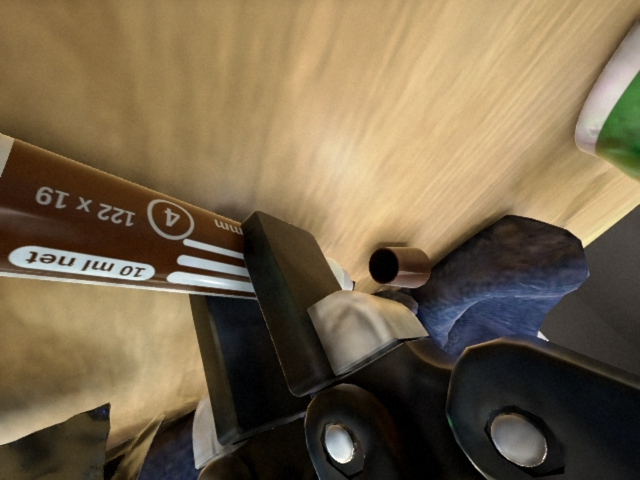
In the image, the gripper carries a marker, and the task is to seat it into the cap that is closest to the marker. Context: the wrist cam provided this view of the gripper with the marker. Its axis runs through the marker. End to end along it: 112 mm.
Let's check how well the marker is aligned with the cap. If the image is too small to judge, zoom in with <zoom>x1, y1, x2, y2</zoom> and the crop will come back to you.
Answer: <zoom>300, 220, 420, 340</zoom>
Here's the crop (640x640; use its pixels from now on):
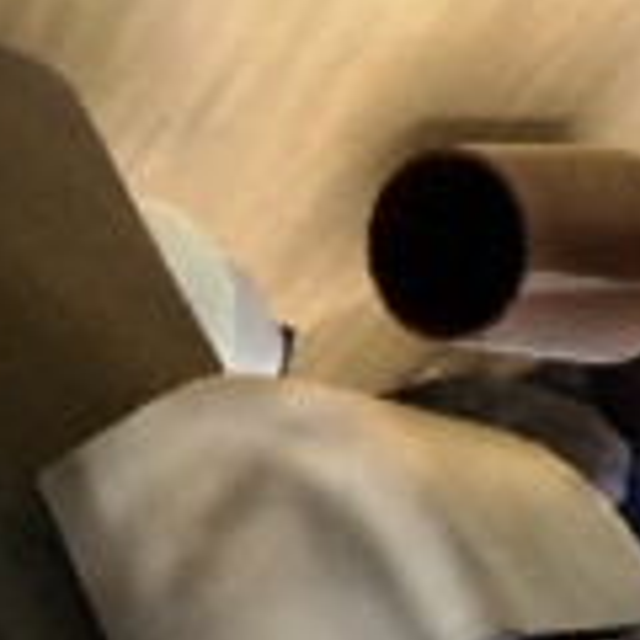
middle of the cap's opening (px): (443, 244)
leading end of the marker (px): (289, 354)
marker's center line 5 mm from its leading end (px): (255, 346)
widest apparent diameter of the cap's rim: 179 px
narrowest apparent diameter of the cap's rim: 151 px
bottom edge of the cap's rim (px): (445, 336)
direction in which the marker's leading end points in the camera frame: [0.58, 0.25, 0.77]
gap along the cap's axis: 10 mm
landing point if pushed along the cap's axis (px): (372, 352)

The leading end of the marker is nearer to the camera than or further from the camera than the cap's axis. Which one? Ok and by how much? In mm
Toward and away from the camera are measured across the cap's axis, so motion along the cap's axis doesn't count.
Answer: further, 7 mm

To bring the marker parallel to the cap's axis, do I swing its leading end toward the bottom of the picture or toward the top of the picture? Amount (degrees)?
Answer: up, 8 deg

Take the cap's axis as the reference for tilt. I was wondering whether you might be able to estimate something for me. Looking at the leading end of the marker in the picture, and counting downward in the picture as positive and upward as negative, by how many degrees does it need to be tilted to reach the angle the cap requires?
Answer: -8°

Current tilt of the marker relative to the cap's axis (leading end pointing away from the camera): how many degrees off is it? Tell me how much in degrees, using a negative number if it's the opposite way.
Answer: 11

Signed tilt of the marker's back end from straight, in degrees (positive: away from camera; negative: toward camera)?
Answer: -11°
